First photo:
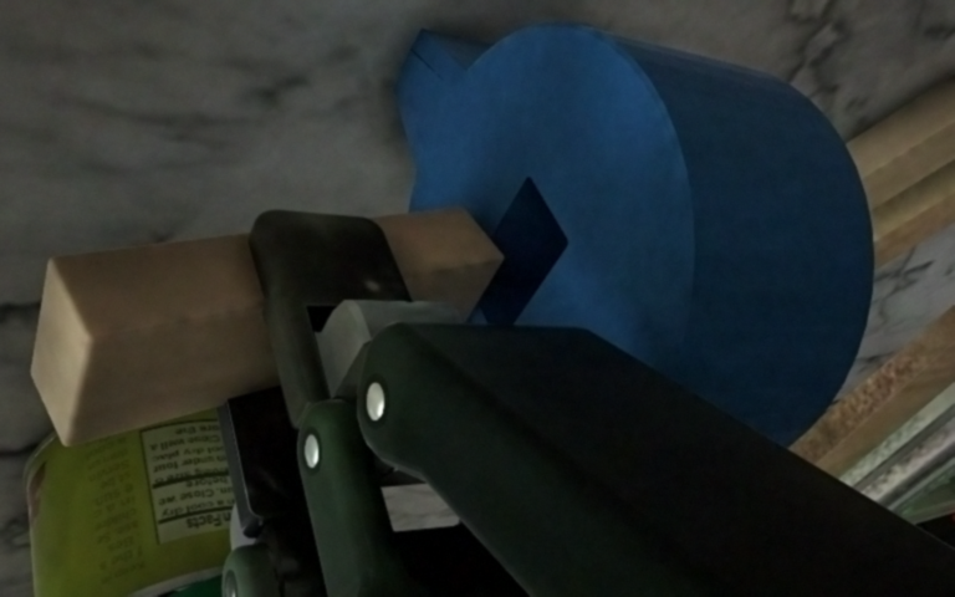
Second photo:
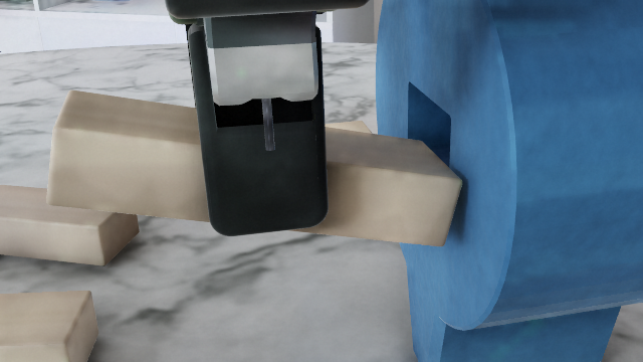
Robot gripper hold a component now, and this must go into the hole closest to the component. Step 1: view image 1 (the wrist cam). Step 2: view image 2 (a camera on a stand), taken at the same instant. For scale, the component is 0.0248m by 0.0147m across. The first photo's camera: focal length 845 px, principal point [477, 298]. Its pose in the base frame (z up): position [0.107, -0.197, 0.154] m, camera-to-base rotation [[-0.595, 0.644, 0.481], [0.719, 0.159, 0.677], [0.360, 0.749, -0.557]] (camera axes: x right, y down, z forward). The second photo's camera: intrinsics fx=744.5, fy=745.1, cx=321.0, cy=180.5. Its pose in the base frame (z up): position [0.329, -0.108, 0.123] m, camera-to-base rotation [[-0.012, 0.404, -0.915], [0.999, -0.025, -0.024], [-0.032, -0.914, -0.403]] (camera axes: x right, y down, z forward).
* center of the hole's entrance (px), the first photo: [513, 262]
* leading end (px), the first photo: [458, 276]
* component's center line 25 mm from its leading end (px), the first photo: [355, 296]
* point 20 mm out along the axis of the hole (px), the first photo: [419, 257]
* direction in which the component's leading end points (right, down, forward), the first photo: [0.71, -0.16, 0.68]
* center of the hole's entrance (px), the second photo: [427, 135]
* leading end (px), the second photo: [433, 191]
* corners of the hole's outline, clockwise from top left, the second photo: [408, 80], [451, 116], [448, 195], [407, 150]
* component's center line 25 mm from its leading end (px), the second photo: [320, 176]
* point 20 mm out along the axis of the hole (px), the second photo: [339, 144]
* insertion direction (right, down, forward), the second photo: [0.98, -0.11, 0.18]
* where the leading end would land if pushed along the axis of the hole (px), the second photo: [446, 189]
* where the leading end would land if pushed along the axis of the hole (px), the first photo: [470, 276]

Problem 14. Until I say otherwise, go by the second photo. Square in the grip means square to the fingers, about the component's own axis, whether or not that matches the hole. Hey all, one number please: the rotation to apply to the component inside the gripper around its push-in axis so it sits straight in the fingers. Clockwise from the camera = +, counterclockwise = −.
2°

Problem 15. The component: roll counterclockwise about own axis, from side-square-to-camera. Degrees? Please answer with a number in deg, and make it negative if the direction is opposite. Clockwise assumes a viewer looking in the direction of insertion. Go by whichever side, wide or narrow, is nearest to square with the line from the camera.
-19

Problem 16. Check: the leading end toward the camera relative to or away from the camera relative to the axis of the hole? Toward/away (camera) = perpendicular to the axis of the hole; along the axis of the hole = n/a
toward

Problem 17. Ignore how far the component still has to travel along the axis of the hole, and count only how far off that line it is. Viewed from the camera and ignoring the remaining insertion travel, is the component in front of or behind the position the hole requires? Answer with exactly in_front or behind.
in_front

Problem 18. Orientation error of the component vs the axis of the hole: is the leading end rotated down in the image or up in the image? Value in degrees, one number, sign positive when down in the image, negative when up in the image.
13

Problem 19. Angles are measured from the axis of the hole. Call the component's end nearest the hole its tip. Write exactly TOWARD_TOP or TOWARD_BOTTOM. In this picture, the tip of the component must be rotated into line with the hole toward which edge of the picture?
TOWARD_TOP

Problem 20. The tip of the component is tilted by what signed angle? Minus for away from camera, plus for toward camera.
-5°

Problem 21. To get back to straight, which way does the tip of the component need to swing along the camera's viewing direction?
Toward the camera

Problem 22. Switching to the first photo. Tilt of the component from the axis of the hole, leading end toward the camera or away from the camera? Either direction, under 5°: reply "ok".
away

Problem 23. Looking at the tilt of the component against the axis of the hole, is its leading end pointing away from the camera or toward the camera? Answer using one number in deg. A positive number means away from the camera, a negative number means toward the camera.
11
